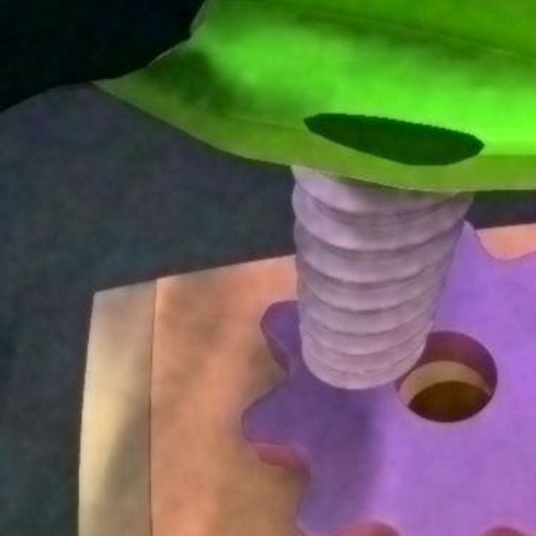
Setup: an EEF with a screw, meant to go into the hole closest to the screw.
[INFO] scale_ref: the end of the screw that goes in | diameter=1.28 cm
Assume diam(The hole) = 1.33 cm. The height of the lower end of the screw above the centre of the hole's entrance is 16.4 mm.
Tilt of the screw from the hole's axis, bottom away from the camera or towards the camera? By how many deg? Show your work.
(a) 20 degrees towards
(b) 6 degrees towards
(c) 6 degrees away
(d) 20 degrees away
If it were straight, the screw would be seen about 31° from end-on
It's seen about 25° from end-on
Its top leans 31 - 25 = 6° towards the camera, so its bottom points away from the camera
Final answer: c
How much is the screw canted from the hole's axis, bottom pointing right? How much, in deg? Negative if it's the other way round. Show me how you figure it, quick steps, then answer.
Bottom at (356, 348)
30 mm back along its center line: (379, 147)
If it were straight, that would be at (318, 120)
The difference has a component of 61.7 px right
At about 15.32 px/mm, that's 61.7 / 15.32 = 4.0 mm
Its top leans asin(4.0 / 30) = 8° that way, so its bottom points left
Final answer: -8
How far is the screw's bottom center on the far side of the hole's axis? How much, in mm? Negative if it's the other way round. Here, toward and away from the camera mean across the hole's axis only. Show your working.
Bottom at (356, 348), hole at (445, 374)
Gap along the axis ≈ 16.4 mm
Pushed straight in, it lands at (369, 414)
Its miss has a component of 34.8 px towards the camera
Scale that way ≈ 7.06 px/mm
Offset = 34.8 / 7.06 = 4.9 mm
Final answer: -4.9
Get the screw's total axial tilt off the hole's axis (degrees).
9 degrees
